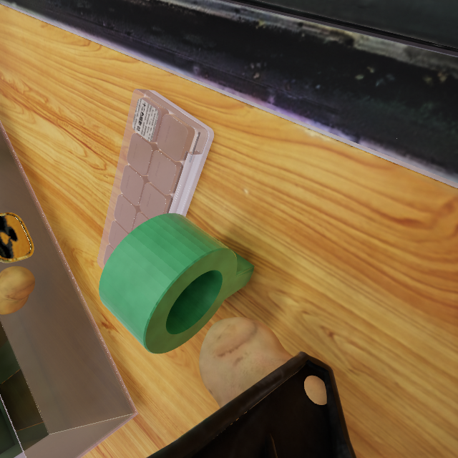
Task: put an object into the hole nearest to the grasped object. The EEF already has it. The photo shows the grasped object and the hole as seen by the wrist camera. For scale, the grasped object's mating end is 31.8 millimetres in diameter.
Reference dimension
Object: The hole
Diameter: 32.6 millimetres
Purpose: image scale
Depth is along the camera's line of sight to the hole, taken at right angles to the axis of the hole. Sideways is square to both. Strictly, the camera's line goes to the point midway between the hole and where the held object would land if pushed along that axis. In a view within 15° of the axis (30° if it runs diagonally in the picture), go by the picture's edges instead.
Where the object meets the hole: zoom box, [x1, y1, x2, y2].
[110, 190, 310, 390]
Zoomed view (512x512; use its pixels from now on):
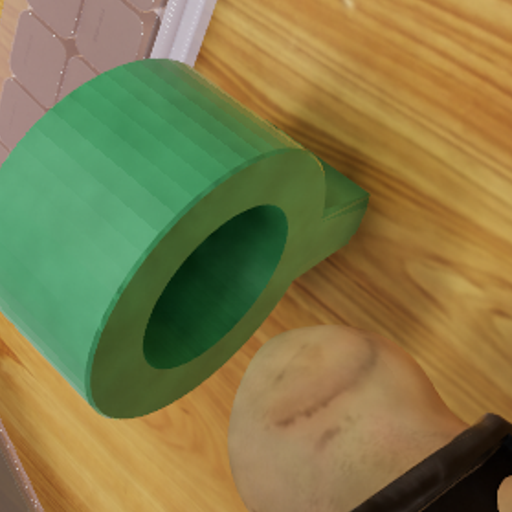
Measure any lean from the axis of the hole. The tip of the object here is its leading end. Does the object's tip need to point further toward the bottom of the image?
Yes
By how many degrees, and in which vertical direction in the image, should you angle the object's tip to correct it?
12° down
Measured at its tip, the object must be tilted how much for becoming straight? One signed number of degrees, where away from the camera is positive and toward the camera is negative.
-10°
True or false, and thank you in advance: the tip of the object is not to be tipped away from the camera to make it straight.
True
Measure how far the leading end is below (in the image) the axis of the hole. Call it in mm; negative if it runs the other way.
1.5
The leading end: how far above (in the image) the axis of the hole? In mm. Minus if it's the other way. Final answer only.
-1.5
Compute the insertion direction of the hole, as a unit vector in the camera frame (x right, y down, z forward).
[-0.74, -0.51, 0.45]
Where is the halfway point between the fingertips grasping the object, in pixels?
[388, 462]
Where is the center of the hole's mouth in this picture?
[219, 287]
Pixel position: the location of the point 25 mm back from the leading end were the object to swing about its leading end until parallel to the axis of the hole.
[395, 453]
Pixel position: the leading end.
[271, 345]
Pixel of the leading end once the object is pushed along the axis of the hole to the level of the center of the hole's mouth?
[214, 295]
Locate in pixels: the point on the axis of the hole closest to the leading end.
[276, 336]
